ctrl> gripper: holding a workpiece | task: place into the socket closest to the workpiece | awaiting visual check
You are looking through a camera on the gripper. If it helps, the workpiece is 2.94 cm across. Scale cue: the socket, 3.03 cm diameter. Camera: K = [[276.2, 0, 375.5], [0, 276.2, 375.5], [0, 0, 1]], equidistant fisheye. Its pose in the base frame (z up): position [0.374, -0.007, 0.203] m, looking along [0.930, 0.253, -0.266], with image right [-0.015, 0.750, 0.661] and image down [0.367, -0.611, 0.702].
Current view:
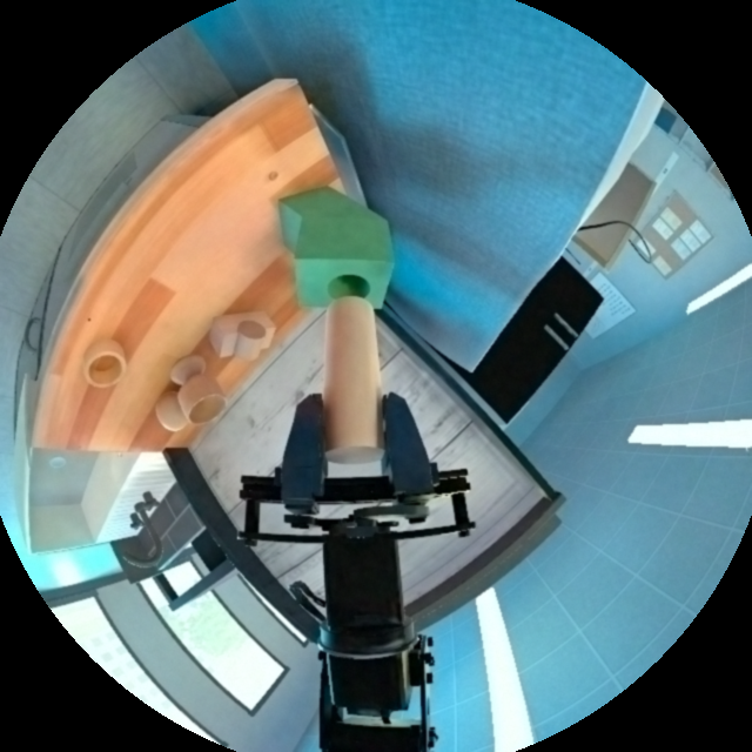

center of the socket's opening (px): [348, 289]
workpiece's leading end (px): [350, 313]
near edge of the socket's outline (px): [348, 274]
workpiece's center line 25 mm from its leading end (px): [350, 344]
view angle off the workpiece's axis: 44 degrees
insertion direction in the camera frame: [-0.07, -0.92, 0.39]
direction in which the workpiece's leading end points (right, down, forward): [-0.08, -0.84, 0.54]
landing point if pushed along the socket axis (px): [349, 281]
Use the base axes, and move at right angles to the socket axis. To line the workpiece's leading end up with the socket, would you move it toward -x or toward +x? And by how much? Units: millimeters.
8.1 mm +x
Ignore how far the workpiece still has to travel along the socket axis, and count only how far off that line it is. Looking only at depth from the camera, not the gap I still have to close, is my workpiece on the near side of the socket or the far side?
It's on the near side.
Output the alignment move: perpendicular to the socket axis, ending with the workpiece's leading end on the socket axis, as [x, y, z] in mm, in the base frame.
[8.1, -1.0, -0.5]
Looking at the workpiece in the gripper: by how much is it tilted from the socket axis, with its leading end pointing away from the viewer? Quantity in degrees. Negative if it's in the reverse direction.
9
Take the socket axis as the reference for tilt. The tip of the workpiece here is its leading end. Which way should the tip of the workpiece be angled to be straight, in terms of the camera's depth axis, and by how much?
Toward the camera, 9°
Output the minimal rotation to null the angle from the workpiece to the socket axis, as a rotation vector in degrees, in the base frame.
[0, 7, 6]
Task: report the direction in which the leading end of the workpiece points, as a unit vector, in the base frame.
[0.19, 0.59, -0.78]
